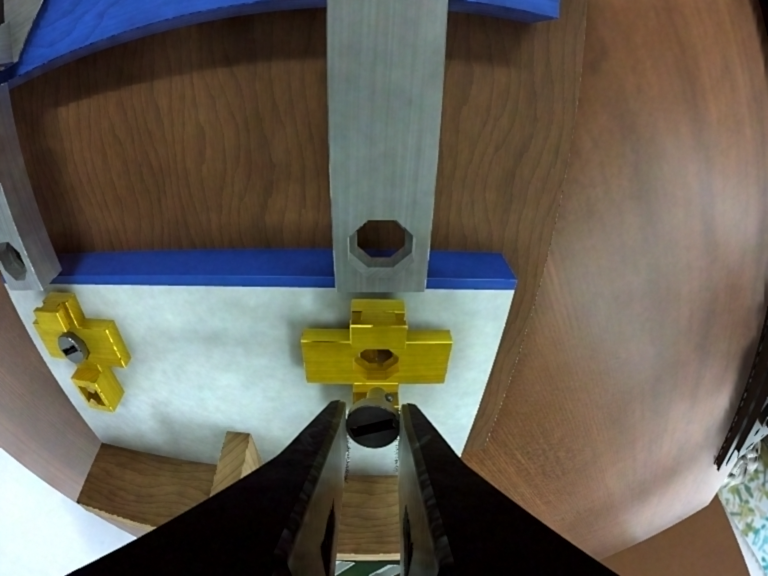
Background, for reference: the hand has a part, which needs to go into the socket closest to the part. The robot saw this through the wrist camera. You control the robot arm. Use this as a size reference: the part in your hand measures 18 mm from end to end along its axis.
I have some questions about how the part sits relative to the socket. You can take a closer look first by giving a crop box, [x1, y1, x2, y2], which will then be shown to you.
[280, 290, 460, 470]
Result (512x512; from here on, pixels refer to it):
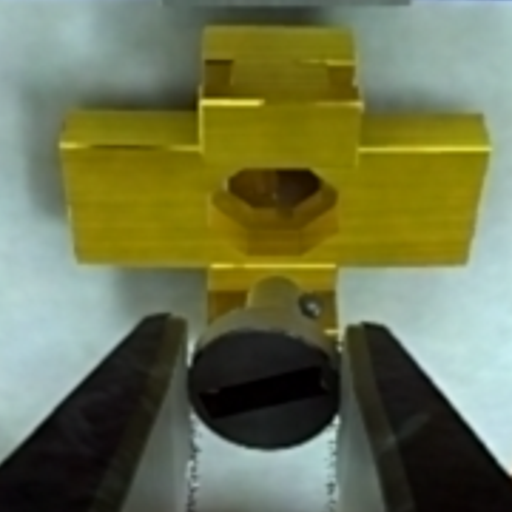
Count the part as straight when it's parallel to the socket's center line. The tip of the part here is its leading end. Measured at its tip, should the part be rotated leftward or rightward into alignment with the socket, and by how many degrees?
Leftward, 5°
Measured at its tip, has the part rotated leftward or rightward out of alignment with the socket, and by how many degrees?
Rightward, 5°
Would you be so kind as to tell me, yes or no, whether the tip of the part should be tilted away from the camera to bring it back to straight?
No
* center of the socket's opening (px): (274, 213)
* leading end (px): (277, 293)
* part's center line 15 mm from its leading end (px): (266, 373)
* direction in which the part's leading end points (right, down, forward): [0.05, -0.25, 0.97]
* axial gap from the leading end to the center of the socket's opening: 12.2 mm
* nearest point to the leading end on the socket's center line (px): (276, 294)
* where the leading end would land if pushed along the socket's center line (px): (275, 212)
